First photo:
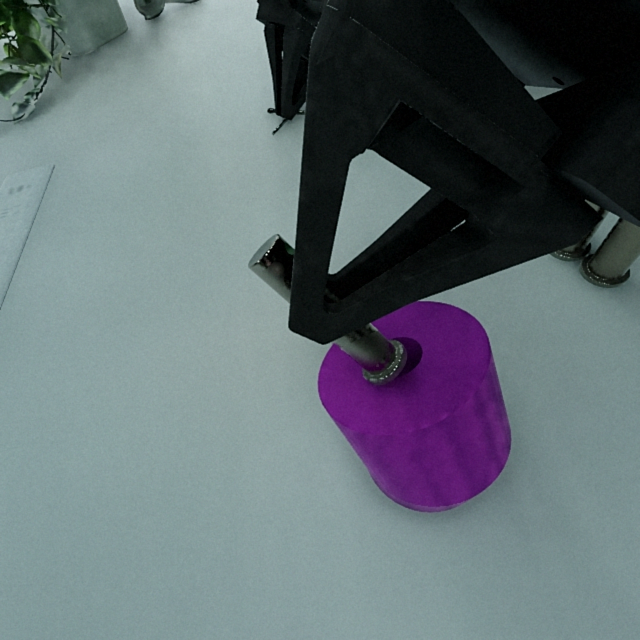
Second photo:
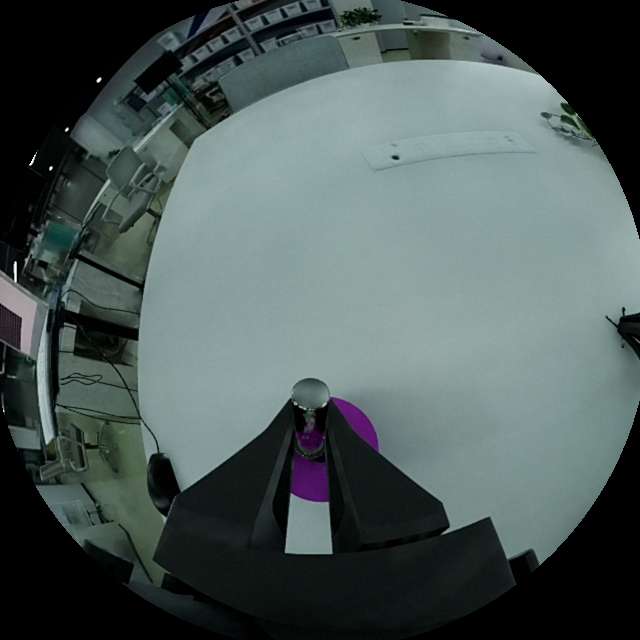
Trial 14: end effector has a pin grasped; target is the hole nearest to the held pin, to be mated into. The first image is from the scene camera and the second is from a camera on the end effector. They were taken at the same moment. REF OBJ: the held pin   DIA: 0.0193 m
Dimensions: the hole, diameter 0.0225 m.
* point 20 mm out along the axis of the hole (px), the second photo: (324, 450)
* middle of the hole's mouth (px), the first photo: (395, 356)
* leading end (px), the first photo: (386, 364)
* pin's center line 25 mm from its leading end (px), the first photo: (344, 325)
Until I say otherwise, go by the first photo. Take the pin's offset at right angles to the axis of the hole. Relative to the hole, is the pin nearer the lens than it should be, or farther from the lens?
Nearer
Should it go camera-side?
No.
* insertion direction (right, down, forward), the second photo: [-0.02, 0.52, 0.85]
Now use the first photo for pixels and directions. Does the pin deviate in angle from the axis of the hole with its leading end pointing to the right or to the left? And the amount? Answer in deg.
right, 17°
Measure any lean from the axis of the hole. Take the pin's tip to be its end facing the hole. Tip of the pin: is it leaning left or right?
Right.
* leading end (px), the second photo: (310, 444)
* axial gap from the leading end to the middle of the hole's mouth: 5 mm
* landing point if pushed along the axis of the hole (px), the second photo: (310, 444)
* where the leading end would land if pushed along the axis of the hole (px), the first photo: (390, 372)
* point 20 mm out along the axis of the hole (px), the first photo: (378, 321)
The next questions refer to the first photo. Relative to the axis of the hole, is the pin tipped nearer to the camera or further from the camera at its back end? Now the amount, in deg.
further, 4°
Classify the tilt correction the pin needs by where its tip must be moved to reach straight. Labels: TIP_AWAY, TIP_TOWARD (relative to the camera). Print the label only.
TIP_AWAY
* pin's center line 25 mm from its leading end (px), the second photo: (310, 430)
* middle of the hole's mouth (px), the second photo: (322, 449)
